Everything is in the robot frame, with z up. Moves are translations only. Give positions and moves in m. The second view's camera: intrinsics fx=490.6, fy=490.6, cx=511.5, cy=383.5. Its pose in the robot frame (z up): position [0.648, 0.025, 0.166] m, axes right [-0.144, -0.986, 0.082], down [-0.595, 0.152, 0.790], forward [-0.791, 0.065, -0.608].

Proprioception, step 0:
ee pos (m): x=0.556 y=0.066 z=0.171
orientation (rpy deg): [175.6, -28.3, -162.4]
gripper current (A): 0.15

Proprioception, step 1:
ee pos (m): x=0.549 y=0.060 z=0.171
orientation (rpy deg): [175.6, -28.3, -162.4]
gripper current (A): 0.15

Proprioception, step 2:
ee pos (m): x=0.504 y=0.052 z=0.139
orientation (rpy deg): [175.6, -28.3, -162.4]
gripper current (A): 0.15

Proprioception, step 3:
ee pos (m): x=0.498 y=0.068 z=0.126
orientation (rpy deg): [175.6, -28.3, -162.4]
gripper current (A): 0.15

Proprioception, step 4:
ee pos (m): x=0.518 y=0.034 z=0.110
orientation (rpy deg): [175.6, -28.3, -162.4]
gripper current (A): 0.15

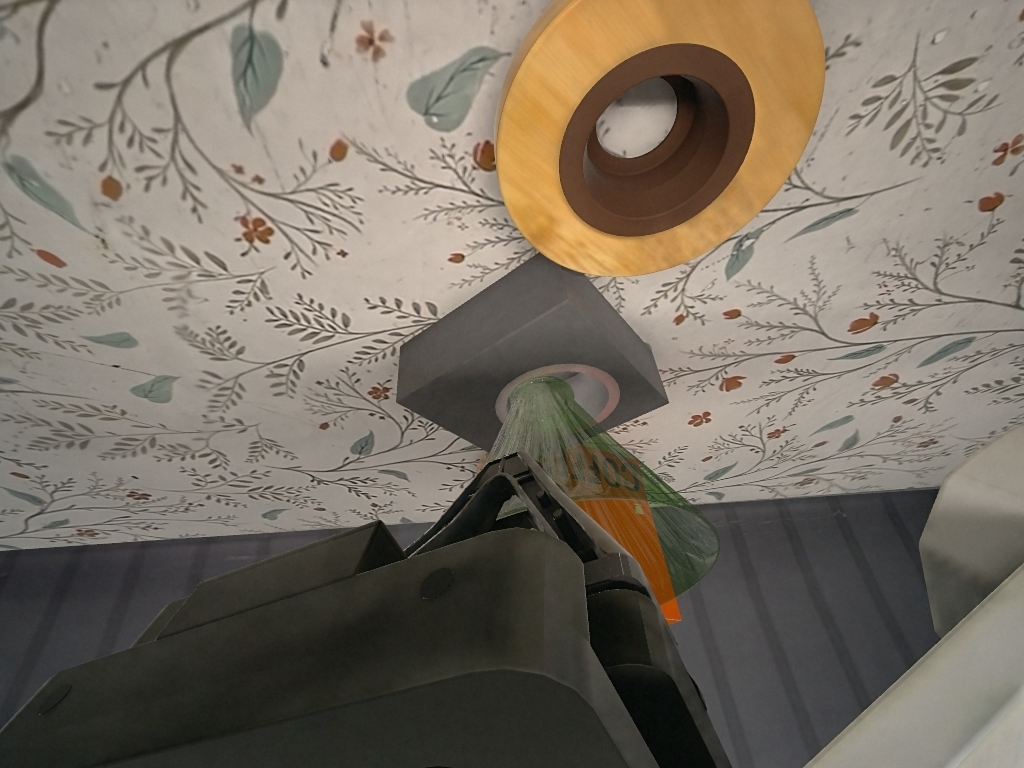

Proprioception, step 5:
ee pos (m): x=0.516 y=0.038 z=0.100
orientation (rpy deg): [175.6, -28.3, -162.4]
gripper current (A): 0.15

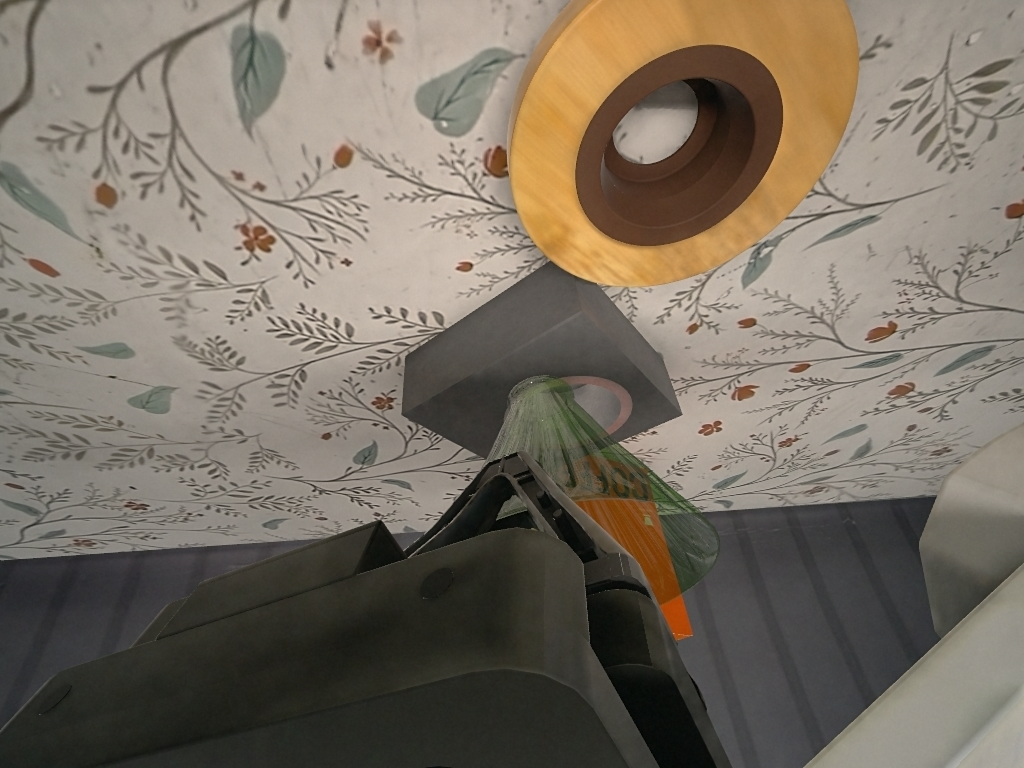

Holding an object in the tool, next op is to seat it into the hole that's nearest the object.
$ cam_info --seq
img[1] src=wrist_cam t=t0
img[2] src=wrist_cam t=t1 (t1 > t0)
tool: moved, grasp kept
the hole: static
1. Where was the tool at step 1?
x=0.549 y=0.060 z=0.171

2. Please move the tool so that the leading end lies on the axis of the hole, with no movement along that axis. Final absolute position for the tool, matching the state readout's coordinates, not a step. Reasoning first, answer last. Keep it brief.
Now at x=0.516 y=0.038 z=0.100
Move by x=-0.022 y=-0.012 z=0.000
x: 0.516 - 0.022 = 0.494
y: 0.038 - 0.012 = 0.026
z: 0.100 + 0.000 = 0.100
So: x=0.494 y=0.026 z=0.100

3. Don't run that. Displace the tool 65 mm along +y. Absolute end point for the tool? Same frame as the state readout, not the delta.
x=0.516 y=0.103 z=0.100
